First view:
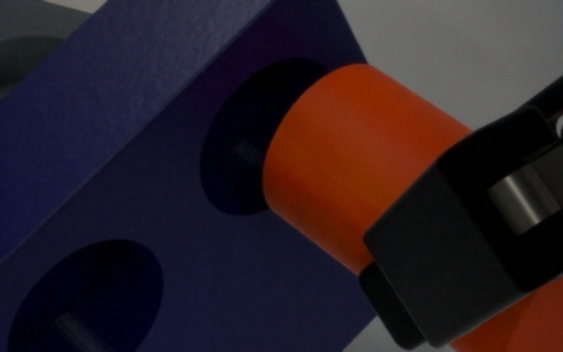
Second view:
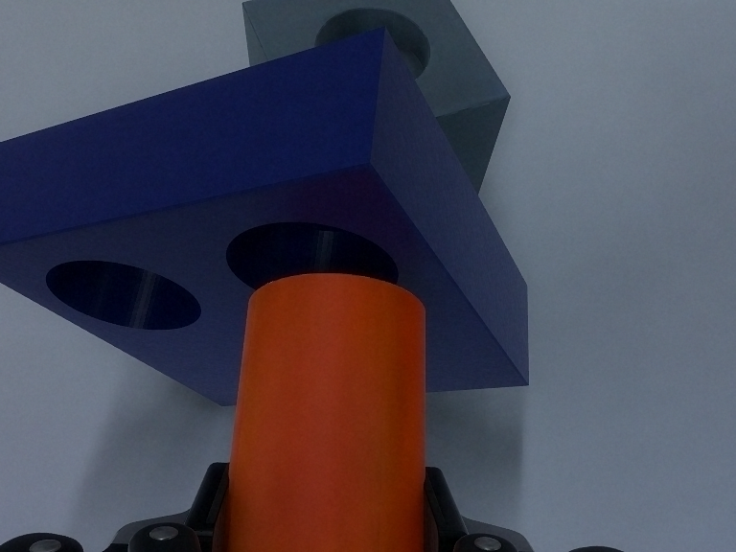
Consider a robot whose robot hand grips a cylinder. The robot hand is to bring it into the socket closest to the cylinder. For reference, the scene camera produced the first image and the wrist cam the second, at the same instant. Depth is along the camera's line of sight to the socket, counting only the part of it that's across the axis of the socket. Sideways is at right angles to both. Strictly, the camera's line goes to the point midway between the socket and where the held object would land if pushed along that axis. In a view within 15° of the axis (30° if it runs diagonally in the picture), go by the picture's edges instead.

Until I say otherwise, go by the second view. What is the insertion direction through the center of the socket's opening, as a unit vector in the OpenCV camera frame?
[0.09, -0.87, 0.48]
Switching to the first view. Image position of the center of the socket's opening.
(271, 138)
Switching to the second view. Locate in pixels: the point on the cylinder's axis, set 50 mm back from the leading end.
(325, 513)
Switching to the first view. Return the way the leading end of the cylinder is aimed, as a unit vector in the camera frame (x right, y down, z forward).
[-0.67, -0.50, 0.55]
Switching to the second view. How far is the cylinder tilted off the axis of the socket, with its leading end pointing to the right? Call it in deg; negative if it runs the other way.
-3
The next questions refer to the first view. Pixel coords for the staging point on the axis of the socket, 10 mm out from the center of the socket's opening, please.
(295, 156)
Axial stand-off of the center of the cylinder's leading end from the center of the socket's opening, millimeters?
12.7 mm
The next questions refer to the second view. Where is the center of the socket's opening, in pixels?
(312, 269)
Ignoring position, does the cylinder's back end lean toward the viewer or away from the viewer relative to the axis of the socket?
Away
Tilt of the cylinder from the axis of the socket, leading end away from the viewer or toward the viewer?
Toward
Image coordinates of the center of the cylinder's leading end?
(337, 310)
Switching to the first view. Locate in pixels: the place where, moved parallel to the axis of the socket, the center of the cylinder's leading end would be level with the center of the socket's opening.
(296, 119)
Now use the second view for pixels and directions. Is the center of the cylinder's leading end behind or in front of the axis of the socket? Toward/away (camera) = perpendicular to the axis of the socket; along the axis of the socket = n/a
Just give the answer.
In front
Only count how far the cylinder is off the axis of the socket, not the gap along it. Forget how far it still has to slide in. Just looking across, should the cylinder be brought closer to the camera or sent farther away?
farther away
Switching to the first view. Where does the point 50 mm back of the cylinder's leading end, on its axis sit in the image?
(471, 243)
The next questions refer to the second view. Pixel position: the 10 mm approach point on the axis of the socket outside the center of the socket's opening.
(307, 302)
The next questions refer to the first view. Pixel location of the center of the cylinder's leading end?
(327, 141)
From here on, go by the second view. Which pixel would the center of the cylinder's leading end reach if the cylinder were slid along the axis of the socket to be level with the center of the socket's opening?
(342, 267)
